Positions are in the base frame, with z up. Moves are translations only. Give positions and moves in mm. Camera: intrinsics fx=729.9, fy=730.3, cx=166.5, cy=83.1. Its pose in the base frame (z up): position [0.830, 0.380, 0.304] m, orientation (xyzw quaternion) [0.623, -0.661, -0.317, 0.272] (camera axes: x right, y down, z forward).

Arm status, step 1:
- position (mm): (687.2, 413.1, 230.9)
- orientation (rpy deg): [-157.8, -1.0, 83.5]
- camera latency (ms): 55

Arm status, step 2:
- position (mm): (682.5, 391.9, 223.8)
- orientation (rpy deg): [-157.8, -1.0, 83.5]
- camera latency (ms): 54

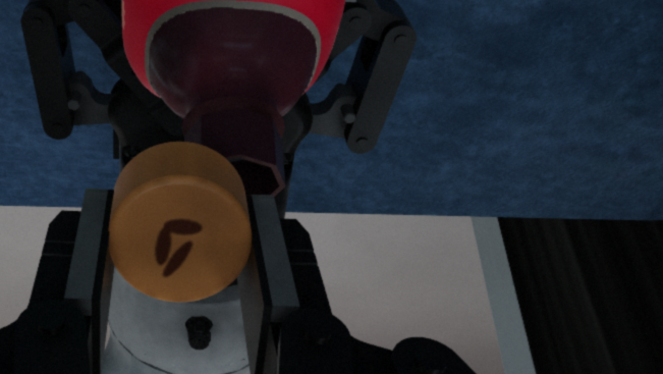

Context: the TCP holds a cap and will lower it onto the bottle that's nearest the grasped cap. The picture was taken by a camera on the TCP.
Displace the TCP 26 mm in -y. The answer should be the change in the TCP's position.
(0.0, -26.0, 0.0)
